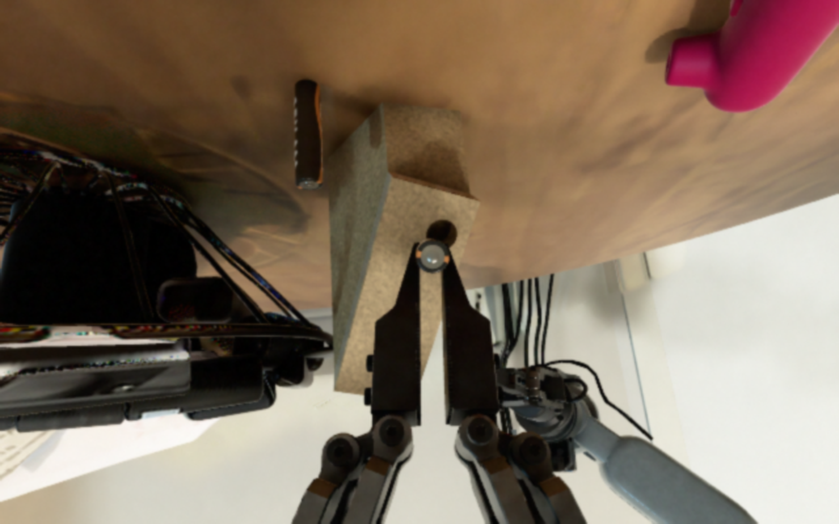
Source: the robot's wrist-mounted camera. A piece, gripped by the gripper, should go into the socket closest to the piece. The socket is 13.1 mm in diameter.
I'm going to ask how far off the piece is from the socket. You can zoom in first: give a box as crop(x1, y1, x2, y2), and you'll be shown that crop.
crop(360, 180, 500, 320)
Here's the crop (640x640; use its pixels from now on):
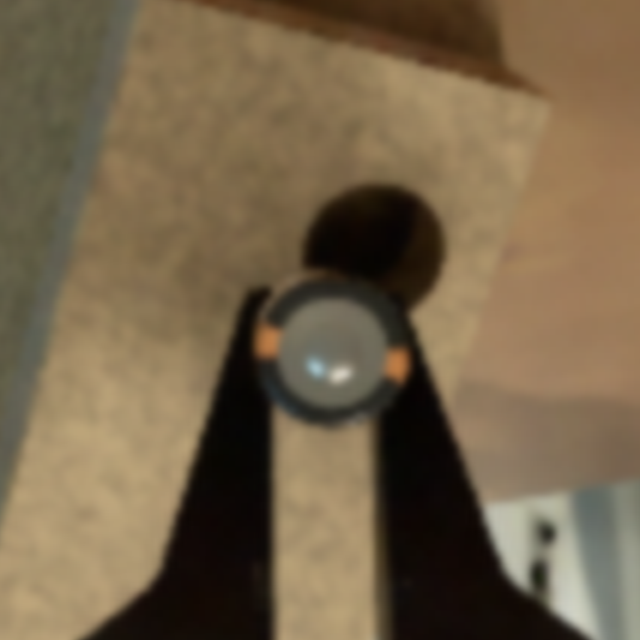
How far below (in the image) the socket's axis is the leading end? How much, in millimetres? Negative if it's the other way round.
+6
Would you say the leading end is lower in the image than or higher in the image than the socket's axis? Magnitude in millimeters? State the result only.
6 mm lower
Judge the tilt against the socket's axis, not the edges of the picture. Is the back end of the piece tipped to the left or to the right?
left
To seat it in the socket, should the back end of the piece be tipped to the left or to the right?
right
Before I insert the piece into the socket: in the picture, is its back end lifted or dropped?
Lifted
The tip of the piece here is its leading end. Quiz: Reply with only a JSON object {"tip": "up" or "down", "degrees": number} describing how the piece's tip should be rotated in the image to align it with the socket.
{"tip": "up", "degrees": 15}
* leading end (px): [312, 328]
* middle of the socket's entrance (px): [374, 254]
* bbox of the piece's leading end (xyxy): [253, 269, 370, 386]
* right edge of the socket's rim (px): [445, 251]
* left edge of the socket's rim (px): [302, 257]
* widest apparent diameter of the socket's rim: 146 px
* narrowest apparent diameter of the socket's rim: 136 px
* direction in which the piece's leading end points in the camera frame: [-0.01, -0.06, 1.00]
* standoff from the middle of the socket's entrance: 3 mm
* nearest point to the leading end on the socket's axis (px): [381, 262]
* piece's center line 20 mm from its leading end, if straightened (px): [359, 401]
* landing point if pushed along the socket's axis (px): [306, 318]
